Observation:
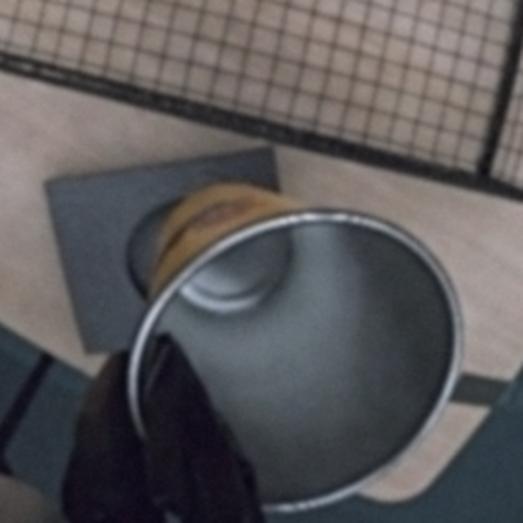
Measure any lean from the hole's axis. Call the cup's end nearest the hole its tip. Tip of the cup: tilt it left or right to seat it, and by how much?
Right by 8°
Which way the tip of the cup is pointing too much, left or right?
It points too much to the left.
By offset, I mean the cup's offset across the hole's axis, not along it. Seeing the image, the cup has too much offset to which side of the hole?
The right
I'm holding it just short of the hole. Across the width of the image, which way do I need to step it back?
To the left.
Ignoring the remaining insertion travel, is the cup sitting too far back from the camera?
No.
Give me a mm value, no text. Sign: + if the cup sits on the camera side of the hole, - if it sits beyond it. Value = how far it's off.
13
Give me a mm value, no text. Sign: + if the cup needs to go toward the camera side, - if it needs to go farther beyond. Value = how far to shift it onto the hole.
-13
